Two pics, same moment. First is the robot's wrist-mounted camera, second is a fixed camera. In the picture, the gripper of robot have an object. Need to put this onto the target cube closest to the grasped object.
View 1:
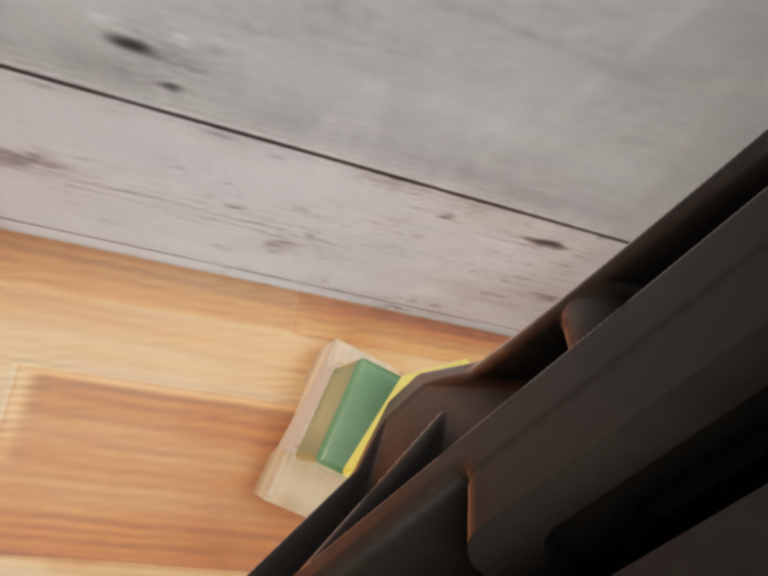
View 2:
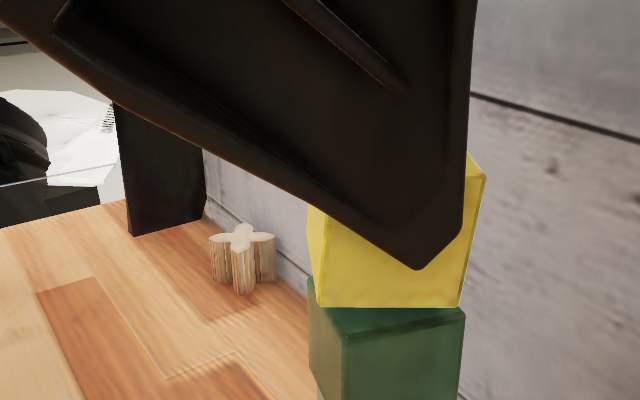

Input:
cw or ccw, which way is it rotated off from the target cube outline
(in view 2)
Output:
cw
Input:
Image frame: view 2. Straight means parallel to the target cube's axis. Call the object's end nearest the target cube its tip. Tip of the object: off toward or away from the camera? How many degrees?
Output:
Away, 2°
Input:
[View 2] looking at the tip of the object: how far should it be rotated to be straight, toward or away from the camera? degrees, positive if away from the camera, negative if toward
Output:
-2°
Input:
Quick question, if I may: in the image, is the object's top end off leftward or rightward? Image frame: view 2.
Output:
It is off 6° rightward.
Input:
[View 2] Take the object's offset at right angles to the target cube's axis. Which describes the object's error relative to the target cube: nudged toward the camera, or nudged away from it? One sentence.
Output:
It's nudged toward the camera.
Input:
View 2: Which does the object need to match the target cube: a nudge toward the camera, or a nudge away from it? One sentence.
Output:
It needs a nudge away from the camera.
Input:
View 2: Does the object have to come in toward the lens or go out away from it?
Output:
out
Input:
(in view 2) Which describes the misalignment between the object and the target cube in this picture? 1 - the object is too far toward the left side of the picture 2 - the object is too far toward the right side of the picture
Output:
1
